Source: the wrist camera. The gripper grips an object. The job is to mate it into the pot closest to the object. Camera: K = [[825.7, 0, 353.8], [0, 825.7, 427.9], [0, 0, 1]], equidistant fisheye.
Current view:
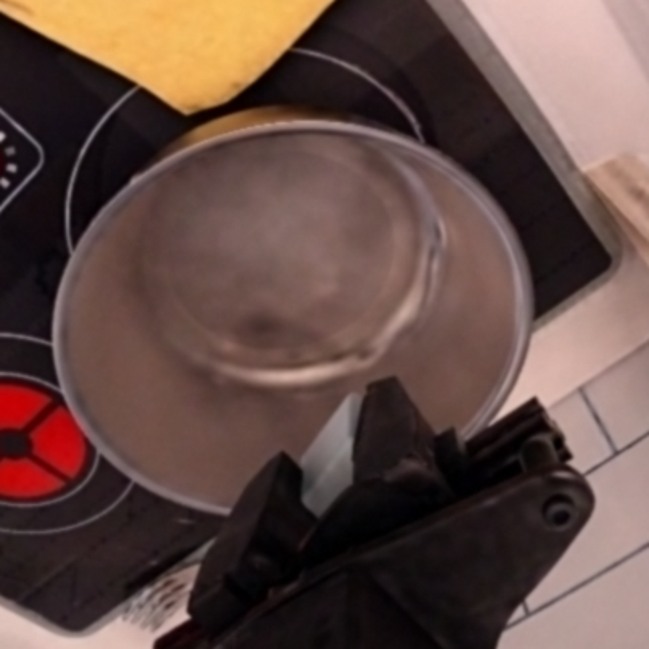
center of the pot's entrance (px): (299, 353)
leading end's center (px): (365, 447)
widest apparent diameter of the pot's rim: 458 px
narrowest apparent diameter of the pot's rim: 374 px
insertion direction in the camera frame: [-0.16, -0.66, 0.74]
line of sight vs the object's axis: 30°
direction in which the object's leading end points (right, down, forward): [0.01, -0.48, 0.88]
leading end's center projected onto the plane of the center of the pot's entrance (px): (358, 422)
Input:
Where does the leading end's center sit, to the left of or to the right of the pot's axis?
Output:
right
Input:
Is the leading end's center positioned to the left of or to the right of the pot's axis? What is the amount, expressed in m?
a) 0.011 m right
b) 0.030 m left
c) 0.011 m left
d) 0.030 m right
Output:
a
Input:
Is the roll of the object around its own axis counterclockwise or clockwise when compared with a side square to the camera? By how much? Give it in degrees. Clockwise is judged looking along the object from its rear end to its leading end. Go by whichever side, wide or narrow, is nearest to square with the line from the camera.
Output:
clockwise, 35°
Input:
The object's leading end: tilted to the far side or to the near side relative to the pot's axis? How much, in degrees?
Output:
far side, 15°
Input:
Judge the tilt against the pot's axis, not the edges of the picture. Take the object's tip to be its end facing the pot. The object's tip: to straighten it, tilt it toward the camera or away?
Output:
Toward, by 15°.
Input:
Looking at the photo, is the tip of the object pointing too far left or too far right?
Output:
It's pointing too far right.
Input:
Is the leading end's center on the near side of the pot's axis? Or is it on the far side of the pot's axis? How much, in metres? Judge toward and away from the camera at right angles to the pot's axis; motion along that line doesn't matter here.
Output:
far side, 0.026 m
